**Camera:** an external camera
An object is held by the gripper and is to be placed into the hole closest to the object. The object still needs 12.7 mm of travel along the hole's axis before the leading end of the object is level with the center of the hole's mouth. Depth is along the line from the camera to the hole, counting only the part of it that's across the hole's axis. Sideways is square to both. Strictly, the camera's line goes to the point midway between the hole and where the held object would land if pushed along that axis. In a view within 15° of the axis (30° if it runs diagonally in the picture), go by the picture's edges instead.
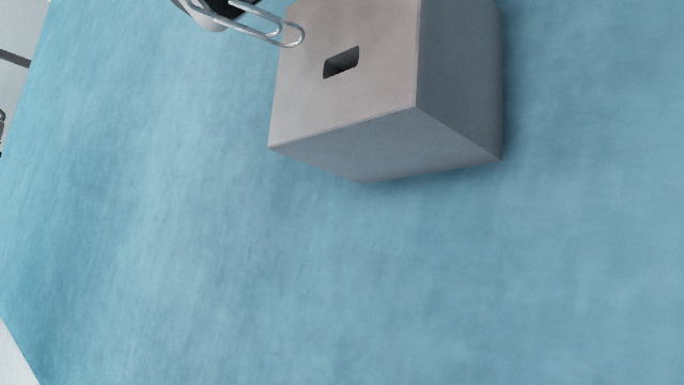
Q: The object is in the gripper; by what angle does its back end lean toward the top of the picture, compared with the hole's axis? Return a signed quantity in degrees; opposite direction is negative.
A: -8
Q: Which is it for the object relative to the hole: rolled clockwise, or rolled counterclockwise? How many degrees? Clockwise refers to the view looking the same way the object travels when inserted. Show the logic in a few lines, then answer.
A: Across its leading end, its midline runs from [294, 49] to [309, 33]
Matched to the hole, that would run from [294, 46] to [309, 36]
So it's rolled about 15° counterclockwise
=> counterclockwise, 15°
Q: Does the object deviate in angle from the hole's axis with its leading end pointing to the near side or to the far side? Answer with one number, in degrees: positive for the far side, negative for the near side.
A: 0
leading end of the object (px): [302, 41]
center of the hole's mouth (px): [340, 62]
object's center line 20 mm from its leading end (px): [224, 9]
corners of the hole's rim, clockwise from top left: [324, 60], [360, 44], [358, 65], [322, 80]
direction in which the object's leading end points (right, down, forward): [0.75, 0.13, 0.64]
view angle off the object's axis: 59°
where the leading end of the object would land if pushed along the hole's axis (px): [339, 64]
